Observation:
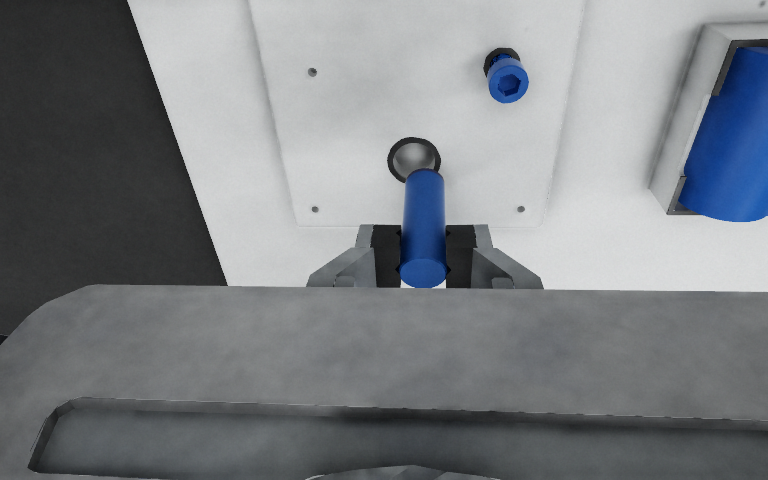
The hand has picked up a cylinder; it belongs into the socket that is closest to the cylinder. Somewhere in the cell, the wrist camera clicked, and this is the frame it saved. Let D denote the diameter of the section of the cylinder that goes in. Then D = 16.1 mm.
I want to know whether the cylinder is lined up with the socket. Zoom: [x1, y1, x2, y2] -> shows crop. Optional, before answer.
[300, 120, 500, 320]
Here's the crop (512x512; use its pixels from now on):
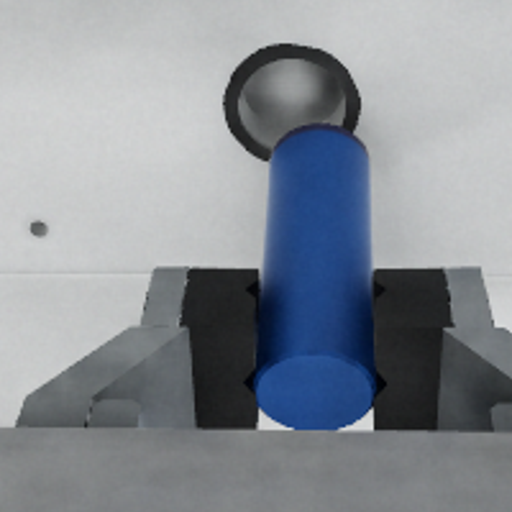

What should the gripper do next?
Tilt the cylinder's rear end 5° nearer to the camera, pivoting on its leading end. Move the cylinder 4.8 mm to the left and 7.1 mm nearer to the camera. Then slide it straight in.

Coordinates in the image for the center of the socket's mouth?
(292, 107)

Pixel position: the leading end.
(319, 163)

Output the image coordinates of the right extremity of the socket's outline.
(346, 109)

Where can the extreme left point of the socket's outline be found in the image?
(238, 106)

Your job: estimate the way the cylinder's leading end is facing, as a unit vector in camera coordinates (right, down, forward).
[0.08, -0.68, 0.73]

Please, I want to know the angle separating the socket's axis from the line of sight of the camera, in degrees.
28°

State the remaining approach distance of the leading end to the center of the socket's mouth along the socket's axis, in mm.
5.0 mm

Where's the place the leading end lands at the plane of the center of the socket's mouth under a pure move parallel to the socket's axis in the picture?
(320, 147)
